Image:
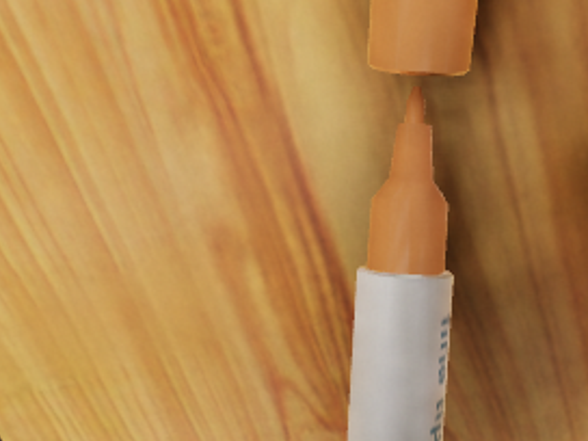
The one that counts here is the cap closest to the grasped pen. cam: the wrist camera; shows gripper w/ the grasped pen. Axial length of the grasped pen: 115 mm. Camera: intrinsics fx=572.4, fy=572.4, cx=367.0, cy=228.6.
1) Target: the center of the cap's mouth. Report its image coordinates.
(418, 69)
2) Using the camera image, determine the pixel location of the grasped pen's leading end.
(416, 87)
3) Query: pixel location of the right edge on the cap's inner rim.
(461, 72)
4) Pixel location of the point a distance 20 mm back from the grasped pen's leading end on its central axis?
(407, 239)
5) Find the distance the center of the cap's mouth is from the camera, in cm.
7.5 cm
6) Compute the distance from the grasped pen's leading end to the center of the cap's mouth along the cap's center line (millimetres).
2.4
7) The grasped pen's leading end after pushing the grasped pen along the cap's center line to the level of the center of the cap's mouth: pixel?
(418, 68)
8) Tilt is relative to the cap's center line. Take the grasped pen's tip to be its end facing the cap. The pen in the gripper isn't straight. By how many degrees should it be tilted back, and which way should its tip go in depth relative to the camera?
19°, tip toward the camera
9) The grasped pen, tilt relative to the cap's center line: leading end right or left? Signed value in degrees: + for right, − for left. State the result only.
-1
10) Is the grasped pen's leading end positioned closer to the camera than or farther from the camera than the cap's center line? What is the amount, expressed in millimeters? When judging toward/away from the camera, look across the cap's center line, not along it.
Hard to tell from this view: somewhere between 2.0 mm closer and 9.0 mm farther. I'd look again from closer, or from another side.
